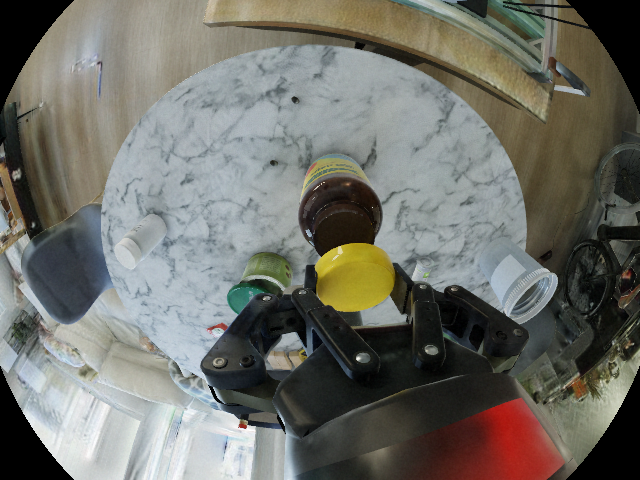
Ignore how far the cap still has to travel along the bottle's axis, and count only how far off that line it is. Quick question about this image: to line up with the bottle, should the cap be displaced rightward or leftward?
It should be displaced leftward.

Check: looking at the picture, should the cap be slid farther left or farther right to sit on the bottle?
Farther left

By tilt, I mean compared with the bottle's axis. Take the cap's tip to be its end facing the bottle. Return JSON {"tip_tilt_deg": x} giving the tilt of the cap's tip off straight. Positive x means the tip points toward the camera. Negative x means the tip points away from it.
{"tip_tilt_deg": 7}

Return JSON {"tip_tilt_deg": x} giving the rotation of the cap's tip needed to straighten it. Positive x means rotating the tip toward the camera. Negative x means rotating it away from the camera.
{"tip_tilt_deg": -7}

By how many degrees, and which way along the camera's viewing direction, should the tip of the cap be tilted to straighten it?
7° away from the camera

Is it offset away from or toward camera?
Away

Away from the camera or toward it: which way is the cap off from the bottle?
away
